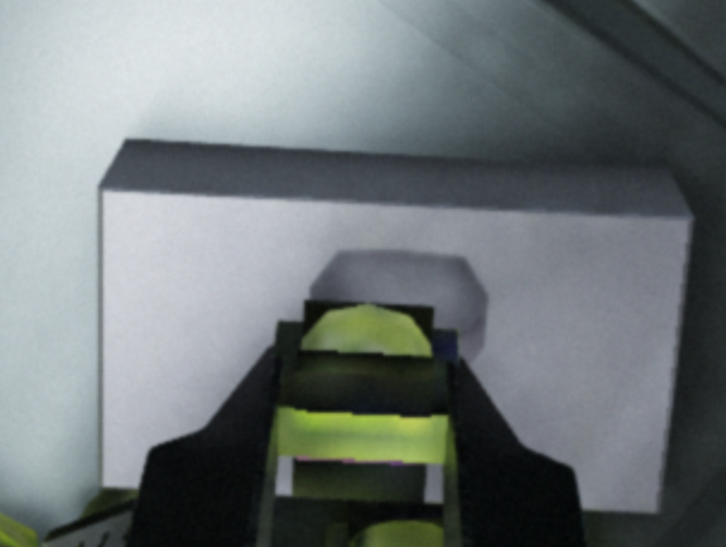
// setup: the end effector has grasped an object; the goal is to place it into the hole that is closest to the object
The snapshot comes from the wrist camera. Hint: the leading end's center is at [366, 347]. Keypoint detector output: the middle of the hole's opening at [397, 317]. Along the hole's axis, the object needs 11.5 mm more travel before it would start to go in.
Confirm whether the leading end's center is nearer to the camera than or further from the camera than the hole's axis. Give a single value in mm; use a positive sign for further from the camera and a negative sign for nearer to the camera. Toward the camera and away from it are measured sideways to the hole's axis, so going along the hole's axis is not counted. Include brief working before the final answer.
Leading end at [366, 347], hole at [397, 317]
Gap along the axis ≈ 11.5 mm
Pushed straight in, it lands at [368, 313]
Its miss has a component of 3.3 px nearer to the camera
Scale that way ≈ 6.48 px/mm
Offset = 3.3 / 6.48 = 0.5 mm
Final answer: -0.5

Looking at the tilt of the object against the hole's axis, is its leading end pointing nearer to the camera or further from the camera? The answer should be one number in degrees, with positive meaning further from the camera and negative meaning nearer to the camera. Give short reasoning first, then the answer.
Leading end at [366, 347]
10 mm back along its center line: [364, 393]
If it were straight, that would be at [365, 381]
The difference has a component of 12.6 px further from the camera
At about 7.05 px/mm, that's 12.6 / 7.05 = 1.8 mm
Its back end leans asin(1.8 / 10) = 10° that way, so its leading end points nearer to the camera
Final answer: -10

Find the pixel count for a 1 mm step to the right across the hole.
7.0
